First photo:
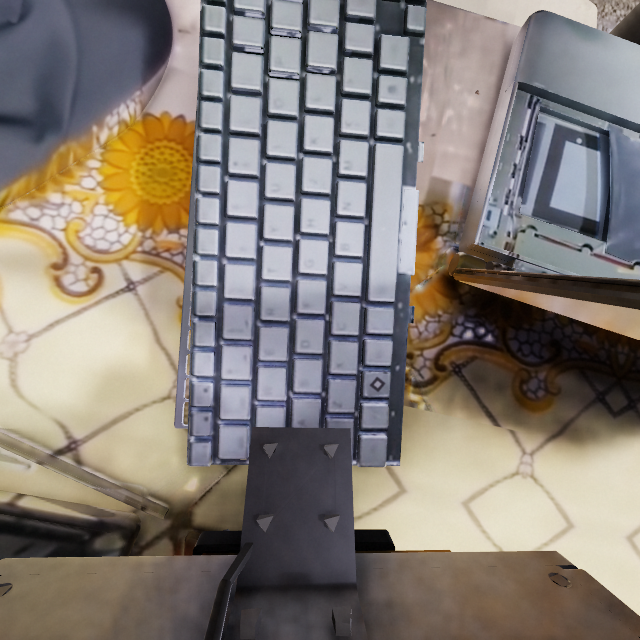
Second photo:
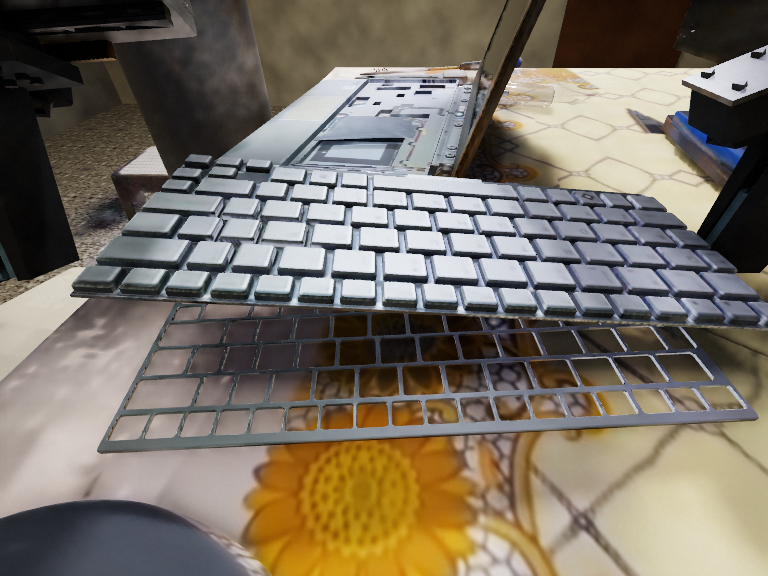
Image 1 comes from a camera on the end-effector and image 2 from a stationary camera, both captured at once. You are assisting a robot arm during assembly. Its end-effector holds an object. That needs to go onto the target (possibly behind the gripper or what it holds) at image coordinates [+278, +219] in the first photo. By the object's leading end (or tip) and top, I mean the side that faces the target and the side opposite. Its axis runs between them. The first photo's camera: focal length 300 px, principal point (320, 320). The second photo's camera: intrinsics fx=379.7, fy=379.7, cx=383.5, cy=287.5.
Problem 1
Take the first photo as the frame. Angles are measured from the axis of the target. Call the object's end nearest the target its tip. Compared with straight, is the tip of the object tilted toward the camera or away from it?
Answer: The tip is tilted 7° away from the camera.
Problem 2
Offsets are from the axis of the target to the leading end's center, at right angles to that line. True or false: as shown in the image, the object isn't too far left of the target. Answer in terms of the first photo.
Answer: True
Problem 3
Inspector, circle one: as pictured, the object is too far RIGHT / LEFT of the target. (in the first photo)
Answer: Right
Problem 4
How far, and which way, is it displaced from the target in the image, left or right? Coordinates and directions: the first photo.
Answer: 18 mm right
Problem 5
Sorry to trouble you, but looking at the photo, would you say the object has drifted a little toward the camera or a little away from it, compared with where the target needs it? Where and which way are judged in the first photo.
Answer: toward
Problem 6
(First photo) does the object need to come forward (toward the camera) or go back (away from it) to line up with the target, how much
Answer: back, 13 mm
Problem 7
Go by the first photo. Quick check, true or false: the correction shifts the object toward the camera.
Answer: False
